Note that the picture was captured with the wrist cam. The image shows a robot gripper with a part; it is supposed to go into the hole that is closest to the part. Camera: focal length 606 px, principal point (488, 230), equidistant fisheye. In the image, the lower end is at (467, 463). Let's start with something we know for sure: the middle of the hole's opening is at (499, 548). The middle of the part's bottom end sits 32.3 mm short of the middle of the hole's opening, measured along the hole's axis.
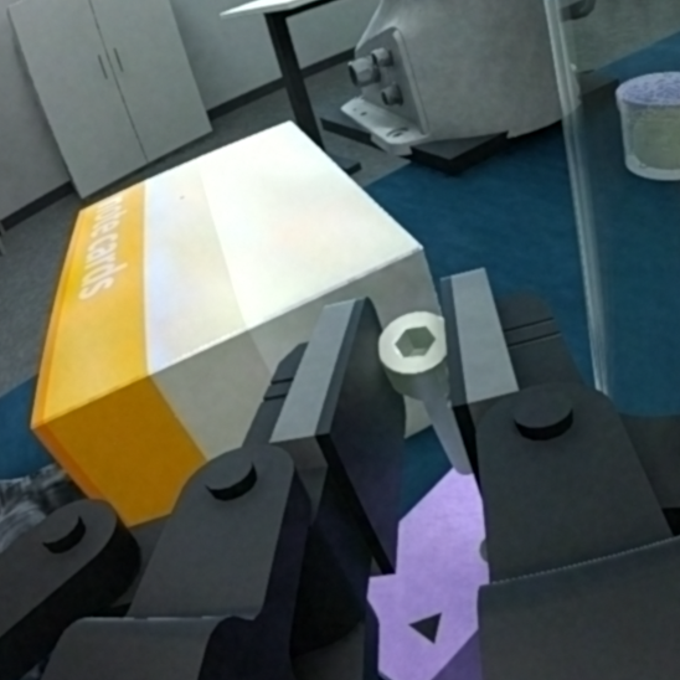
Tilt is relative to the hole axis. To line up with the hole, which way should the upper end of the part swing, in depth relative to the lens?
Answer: Away from the lens

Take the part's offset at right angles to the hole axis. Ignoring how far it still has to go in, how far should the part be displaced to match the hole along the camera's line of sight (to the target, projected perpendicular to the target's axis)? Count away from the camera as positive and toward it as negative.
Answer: -2.0 mm

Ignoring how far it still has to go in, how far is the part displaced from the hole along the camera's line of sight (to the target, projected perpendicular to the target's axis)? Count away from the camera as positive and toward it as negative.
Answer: +2.0 mm

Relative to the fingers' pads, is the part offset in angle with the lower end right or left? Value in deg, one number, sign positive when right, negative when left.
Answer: 0
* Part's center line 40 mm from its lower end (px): (417, 348)
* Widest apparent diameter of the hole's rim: 40 px
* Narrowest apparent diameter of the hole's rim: 33 px
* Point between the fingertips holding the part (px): (422, 364)
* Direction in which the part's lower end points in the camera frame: [0.16, 0.73, 0.66]
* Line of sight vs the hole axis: 31 degrees
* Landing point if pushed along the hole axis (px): (495, 542)
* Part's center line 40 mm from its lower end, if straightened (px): (415, 311)
